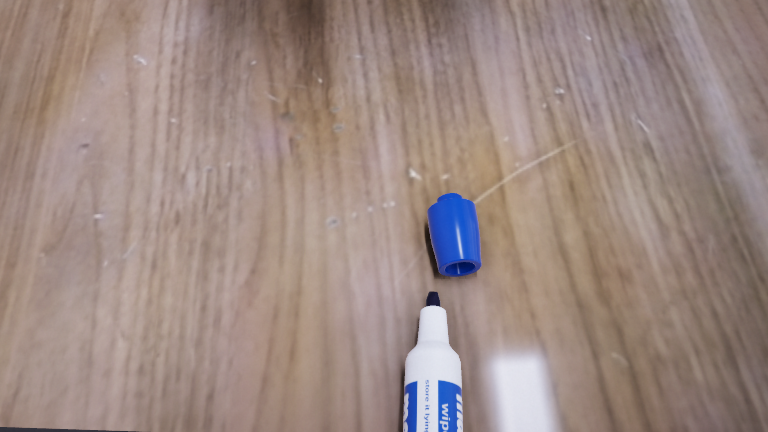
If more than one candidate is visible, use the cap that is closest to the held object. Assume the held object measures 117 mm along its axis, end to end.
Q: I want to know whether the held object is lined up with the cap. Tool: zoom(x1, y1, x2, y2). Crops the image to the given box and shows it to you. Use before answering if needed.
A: zoom(360, 250, 530, 420)
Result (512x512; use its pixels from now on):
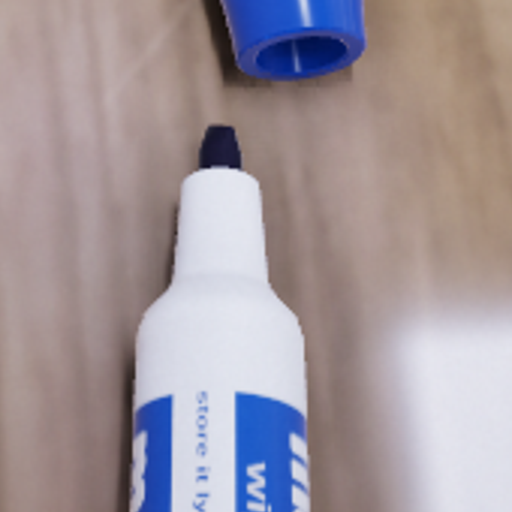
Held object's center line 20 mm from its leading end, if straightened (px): (236, 287)
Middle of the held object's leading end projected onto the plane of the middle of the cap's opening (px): (210, 78)
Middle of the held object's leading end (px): (216, 120)
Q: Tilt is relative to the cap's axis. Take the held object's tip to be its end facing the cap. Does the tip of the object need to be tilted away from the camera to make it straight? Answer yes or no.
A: no
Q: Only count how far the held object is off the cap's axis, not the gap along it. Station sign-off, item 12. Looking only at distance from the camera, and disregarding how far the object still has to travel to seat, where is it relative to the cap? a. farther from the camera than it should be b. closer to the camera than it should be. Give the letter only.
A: a
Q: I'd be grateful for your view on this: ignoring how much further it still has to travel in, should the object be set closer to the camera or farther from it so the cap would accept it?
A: closer
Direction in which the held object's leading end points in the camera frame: [0.05, -0.81, 0.59]
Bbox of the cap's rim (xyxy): [256, 37, 347, 74]
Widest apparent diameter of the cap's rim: 91 px
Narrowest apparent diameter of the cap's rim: 34 px
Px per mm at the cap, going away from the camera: 3.2
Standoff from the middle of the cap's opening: 0.53 cm
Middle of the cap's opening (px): (301, 56)
